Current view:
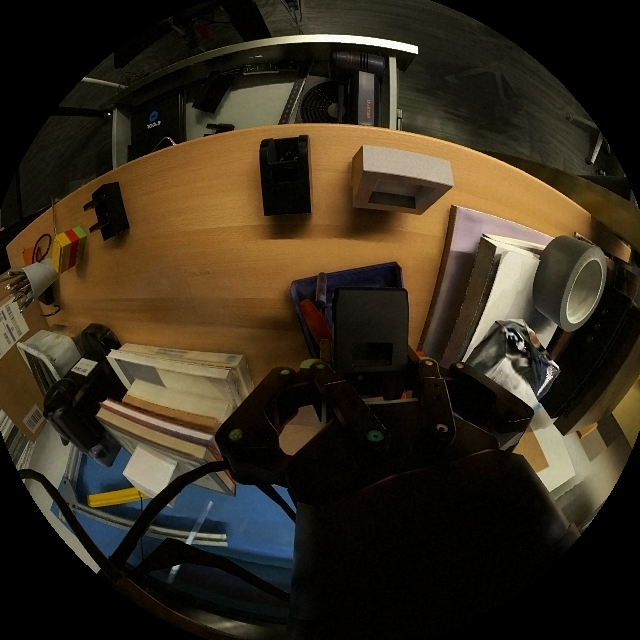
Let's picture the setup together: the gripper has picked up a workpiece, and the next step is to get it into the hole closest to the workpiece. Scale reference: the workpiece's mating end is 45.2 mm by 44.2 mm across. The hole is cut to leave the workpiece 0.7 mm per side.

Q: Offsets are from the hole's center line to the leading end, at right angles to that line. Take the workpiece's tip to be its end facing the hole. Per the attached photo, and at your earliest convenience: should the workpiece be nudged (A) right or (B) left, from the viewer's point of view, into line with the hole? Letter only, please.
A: A

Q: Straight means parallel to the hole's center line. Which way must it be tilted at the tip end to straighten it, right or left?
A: right

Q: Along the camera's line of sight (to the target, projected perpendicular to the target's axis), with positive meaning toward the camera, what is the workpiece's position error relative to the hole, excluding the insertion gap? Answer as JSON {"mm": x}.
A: {"mm": 25.3}

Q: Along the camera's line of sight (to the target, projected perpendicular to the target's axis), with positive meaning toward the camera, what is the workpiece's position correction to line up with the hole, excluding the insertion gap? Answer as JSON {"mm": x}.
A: {"mm": -25.3}
